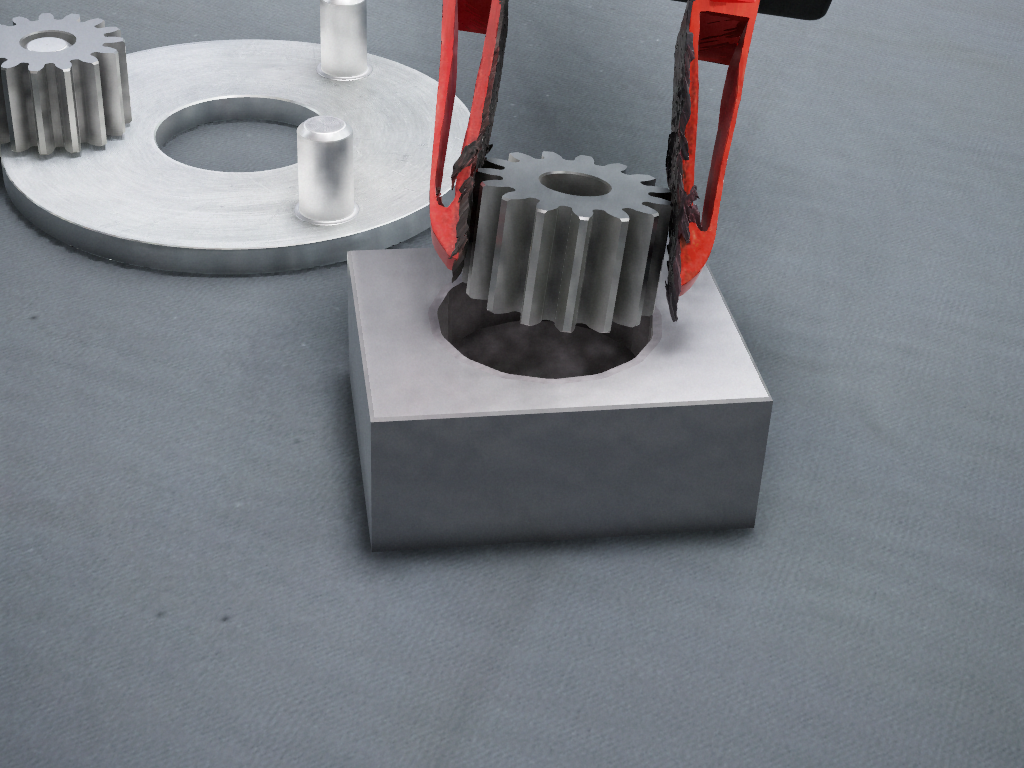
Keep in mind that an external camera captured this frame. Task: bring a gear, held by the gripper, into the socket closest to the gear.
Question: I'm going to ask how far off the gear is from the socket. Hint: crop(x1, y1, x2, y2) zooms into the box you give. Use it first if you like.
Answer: crop(320, 130, 720, 530)
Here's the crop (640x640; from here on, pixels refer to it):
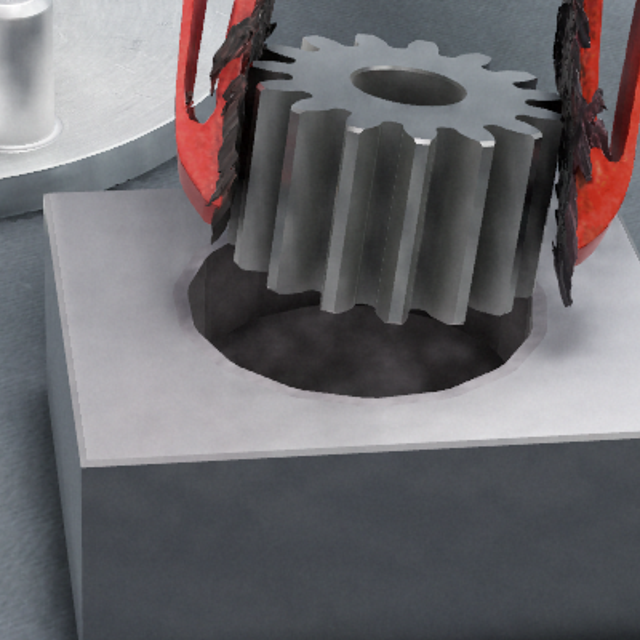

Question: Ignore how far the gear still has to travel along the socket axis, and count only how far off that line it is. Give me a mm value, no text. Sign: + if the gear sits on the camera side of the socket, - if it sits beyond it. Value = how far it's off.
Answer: -3.3

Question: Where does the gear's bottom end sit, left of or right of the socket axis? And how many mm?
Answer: right, 2.4 mm

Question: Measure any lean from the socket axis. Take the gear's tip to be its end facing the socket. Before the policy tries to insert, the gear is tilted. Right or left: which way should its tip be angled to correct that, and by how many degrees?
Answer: Right, 5 degrees

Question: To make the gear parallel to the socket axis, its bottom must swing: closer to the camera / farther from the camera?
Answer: farther

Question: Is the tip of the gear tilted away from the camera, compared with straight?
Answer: No

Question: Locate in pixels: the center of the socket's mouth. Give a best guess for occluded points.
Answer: x=361, y=301

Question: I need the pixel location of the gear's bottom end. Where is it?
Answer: x=381, y=262

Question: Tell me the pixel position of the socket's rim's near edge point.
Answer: x=354, y=397

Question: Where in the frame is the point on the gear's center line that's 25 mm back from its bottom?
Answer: x=407, y=88

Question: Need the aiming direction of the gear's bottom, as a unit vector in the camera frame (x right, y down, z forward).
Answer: [-0.13, 0.90, 0.42]

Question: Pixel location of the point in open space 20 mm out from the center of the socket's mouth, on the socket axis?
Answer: x=368, y=172

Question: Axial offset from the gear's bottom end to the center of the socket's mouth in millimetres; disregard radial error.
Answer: 4.4 mm

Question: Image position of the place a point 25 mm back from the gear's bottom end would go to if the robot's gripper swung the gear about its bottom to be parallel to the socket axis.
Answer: x=391, y=98

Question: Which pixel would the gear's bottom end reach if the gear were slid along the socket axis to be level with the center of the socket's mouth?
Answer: x=379, y=289
